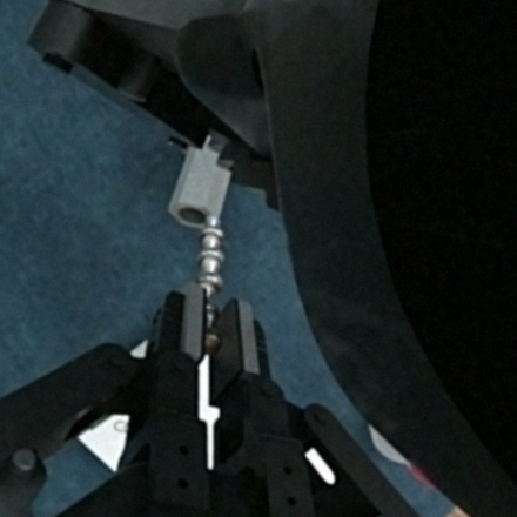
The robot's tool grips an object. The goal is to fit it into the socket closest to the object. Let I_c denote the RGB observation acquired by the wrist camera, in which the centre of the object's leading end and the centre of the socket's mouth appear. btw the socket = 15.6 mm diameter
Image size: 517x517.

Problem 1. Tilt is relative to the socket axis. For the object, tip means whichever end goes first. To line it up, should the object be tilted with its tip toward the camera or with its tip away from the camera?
Tilt it 27° with its tip toward the camera.
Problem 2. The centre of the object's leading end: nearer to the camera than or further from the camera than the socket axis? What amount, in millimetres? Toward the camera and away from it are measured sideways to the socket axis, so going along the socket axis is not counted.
nearer, 6.2 mm
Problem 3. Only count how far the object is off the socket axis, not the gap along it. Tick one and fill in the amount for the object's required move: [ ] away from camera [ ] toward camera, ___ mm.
Away from camera, 6.2 mm
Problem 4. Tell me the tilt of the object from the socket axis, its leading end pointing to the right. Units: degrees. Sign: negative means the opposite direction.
-6
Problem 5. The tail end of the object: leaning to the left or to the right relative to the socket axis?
right
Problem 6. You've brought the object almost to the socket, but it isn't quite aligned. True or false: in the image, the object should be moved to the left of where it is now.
True
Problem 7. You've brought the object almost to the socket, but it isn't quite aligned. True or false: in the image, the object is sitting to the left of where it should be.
False
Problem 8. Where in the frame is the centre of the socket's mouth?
(192, 215)
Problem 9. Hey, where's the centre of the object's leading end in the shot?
(212, 219)
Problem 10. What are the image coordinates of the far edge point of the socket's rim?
(190, 223)
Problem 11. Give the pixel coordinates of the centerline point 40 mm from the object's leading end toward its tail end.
(209, 274)
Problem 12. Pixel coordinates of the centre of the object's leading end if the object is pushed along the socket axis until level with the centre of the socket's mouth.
(213, 215)
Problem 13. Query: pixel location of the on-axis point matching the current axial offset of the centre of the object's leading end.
(191, 219)
